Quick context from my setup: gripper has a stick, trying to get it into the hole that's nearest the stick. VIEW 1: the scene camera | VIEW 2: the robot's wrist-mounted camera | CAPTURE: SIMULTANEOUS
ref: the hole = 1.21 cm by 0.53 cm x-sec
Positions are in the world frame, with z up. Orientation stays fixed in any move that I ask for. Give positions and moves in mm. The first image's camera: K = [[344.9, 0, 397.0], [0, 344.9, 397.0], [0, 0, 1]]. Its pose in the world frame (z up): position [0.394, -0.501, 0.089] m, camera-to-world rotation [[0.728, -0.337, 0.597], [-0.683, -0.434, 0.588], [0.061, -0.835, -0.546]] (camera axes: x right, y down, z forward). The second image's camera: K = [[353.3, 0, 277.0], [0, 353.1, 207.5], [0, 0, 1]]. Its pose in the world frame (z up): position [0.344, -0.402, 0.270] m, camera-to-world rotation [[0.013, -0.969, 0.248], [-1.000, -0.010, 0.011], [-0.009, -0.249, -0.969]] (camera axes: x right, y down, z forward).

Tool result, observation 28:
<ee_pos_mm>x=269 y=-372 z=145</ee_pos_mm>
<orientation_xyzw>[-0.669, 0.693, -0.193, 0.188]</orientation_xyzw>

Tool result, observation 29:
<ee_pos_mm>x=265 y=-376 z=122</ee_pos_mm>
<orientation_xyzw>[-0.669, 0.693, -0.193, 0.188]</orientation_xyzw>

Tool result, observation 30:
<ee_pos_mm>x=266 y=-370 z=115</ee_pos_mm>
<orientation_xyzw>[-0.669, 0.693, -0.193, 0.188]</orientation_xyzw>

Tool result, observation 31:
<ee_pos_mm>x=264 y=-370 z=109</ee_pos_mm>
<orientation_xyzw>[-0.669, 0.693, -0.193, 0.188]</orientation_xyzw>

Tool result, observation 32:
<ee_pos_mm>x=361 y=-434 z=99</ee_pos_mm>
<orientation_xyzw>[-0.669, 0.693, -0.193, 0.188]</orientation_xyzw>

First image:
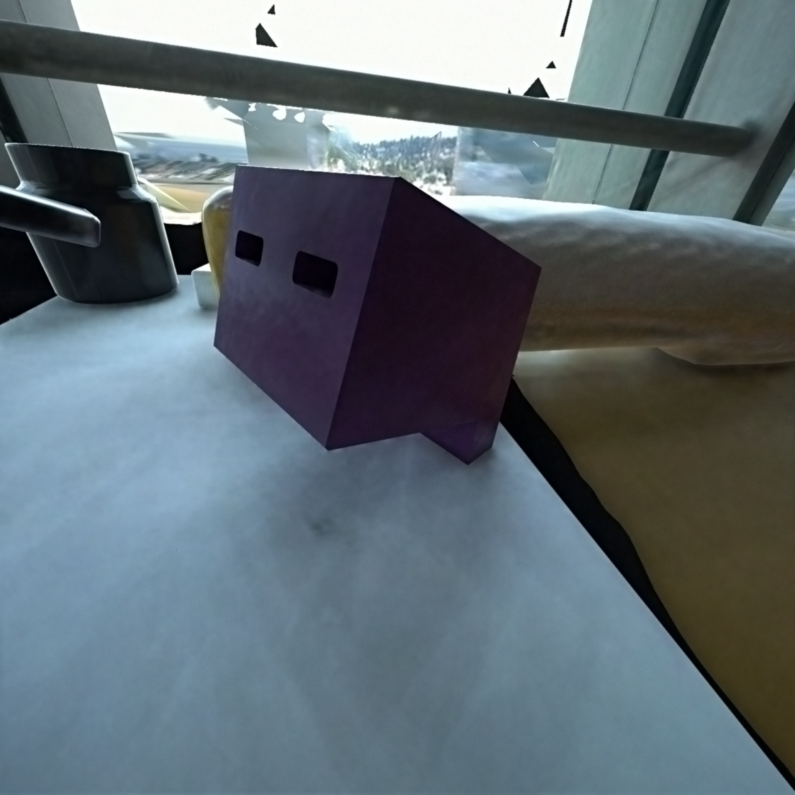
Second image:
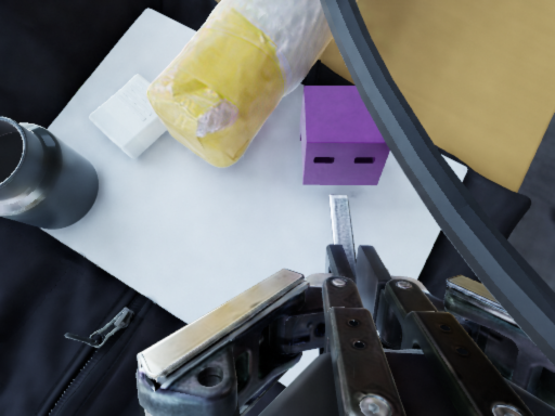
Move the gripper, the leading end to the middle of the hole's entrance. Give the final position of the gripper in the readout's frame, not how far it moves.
x=384 y=-427 z=94
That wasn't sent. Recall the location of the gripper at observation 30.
x=266 y=-370 z=115
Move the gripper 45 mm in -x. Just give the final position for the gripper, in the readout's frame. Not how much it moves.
x=316 y=-434 z=99
